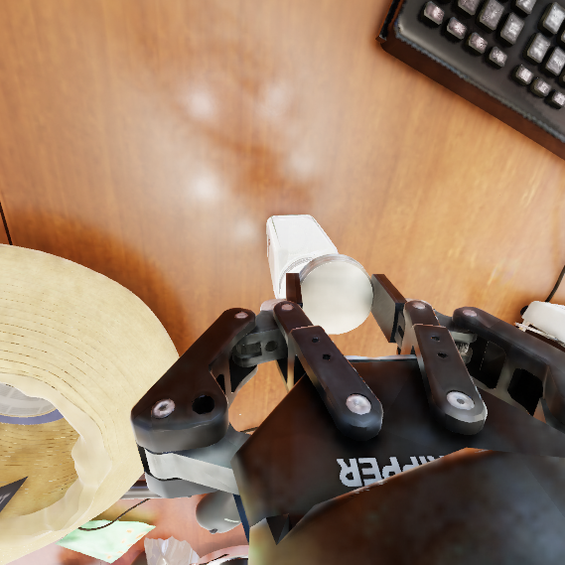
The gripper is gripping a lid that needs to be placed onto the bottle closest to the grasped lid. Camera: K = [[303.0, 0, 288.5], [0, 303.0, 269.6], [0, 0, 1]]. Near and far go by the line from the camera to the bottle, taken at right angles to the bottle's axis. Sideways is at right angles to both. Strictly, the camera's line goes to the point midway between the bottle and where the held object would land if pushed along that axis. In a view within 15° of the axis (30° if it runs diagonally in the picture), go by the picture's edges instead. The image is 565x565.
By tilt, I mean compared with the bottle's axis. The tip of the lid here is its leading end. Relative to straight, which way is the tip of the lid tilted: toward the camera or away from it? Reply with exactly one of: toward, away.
away
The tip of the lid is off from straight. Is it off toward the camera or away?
away
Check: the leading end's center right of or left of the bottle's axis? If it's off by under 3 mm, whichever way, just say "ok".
Right
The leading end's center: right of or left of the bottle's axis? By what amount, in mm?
10.1 mm right
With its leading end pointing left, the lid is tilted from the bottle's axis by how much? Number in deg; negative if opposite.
0
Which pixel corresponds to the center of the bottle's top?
(314,294)
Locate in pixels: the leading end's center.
(331,291)
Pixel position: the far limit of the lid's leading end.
(346,323)
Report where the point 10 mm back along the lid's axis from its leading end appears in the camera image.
(335,297)
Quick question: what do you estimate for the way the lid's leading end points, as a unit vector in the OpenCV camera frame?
[-0.04, -0.25, 0.97]
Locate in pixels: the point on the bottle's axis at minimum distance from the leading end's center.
(316,299)
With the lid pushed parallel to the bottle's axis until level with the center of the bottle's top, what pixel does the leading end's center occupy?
(329,287)
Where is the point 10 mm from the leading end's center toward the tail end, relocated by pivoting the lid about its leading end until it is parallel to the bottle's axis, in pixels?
(336,300)
